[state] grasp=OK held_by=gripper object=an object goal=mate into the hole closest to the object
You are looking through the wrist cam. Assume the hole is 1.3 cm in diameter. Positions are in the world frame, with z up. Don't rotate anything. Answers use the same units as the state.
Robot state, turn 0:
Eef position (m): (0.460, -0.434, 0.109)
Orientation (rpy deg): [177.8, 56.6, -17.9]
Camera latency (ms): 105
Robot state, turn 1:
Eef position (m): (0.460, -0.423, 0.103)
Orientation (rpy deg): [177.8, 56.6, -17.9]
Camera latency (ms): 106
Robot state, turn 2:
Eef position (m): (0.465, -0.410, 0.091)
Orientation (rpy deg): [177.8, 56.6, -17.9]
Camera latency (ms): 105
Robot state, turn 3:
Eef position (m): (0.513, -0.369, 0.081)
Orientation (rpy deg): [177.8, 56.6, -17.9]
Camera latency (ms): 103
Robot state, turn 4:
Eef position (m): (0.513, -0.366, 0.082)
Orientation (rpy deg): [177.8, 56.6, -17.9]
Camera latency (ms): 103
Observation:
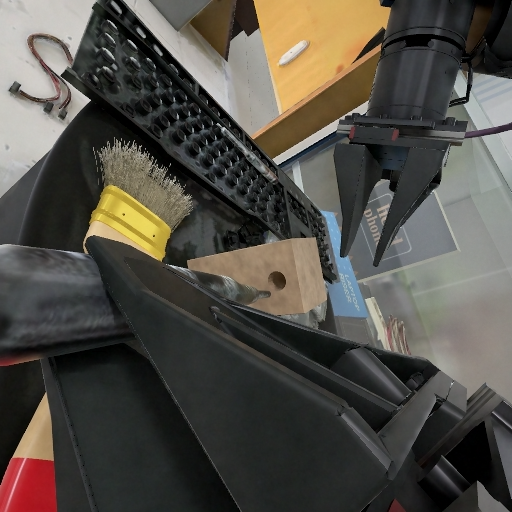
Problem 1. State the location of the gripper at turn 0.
(0.460, -0.434, 0.109)
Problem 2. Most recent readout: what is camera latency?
103 ms
